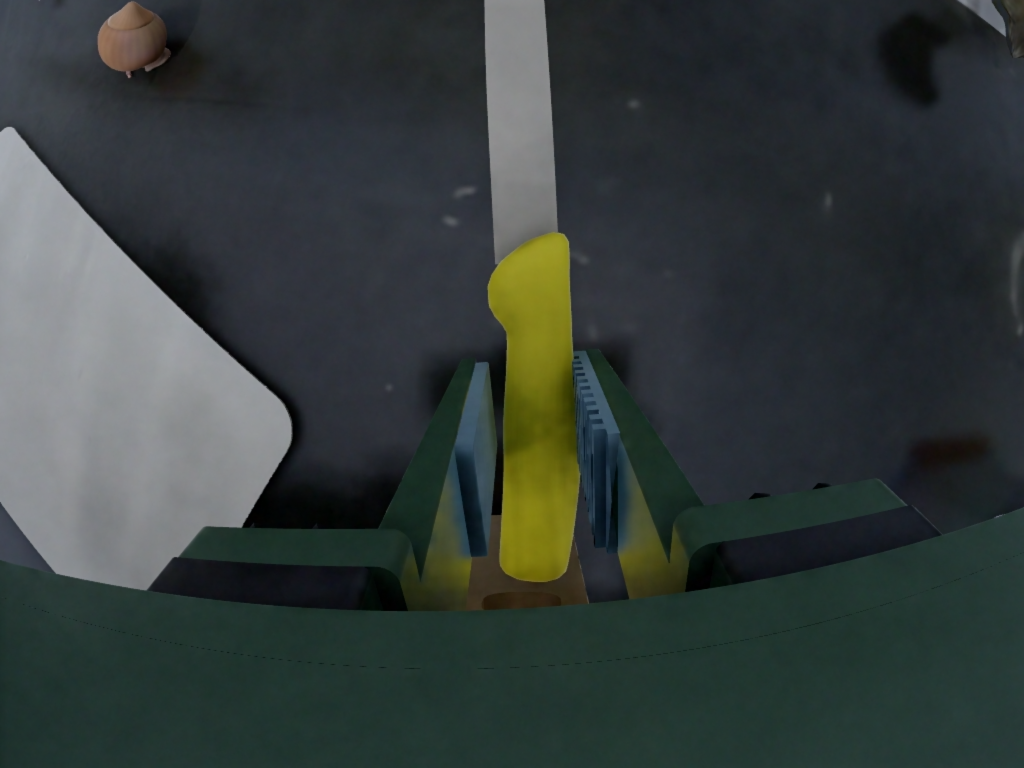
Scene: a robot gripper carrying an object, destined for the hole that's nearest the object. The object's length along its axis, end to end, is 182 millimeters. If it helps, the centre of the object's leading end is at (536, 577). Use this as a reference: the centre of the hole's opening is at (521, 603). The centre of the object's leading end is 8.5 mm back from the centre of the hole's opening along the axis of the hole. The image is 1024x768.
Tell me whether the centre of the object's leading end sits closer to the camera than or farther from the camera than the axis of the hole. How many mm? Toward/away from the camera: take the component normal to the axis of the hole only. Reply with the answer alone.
Farther, 0.5 mm
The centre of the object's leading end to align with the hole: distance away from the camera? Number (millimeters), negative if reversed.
-0.5
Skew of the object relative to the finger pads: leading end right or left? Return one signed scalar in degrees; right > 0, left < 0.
-4
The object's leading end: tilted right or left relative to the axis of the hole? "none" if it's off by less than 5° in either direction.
none
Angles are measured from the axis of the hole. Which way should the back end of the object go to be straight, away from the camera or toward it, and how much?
Away from the camera, 14 degrees.
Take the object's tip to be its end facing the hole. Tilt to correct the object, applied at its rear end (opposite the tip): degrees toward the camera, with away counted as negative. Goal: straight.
-14°
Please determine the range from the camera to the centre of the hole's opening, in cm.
15.7 cm
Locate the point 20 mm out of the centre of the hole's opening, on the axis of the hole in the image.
(520, 542)
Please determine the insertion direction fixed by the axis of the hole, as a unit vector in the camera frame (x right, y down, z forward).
[0.02, 0.99, 0.11]
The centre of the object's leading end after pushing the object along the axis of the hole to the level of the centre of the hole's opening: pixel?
(536, 602)
